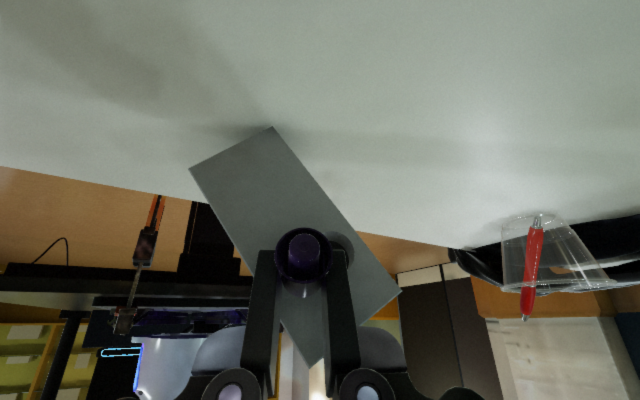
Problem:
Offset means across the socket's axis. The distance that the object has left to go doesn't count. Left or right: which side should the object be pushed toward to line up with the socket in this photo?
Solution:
right
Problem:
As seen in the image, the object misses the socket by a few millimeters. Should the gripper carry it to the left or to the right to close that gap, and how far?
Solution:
To the right, 14.3 mm
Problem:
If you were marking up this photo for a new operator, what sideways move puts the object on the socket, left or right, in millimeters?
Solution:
Right, 14.3 mm
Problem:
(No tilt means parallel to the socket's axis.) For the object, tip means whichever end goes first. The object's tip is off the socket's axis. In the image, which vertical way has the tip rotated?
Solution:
Down
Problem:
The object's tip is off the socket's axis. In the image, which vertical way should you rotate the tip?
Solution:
Up
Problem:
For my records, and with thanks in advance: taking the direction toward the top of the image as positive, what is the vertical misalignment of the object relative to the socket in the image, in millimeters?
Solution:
-15.2 mm
